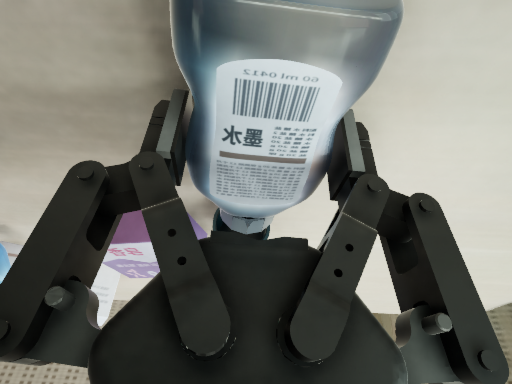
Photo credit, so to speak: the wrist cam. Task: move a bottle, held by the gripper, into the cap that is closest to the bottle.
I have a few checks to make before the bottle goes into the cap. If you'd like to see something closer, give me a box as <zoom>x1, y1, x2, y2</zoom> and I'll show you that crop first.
<zoom>80, 30, 370, 320</zoom>
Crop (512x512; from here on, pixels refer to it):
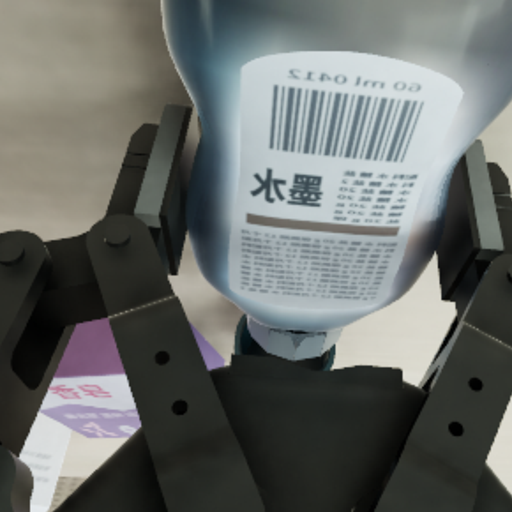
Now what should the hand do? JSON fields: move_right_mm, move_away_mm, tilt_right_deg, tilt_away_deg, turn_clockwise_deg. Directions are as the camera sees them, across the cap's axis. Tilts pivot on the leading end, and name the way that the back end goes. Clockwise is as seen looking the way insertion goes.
{"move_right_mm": -2.2, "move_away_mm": 1.6, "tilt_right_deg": -1, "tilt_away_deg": 1, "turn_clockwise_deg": 0}
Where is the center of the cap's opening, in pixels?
(285,342)
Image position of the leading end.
(295,314)
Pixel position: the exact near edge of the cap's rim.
(279,383)
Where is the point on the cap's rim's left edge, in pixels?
(240,336)
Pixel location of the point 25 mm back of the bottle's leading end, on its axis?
(302,274)
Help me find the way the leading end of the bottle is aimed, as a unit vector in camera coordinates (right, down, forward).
[-0.12, 0.54, 0.83]
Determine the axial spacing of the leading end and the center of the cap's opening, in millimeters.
24
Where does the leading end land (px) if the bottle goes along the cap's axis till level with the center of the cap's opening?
(290,346)
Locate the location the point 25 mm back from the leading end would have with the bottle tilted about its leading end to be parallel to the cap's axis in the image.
(301,273)
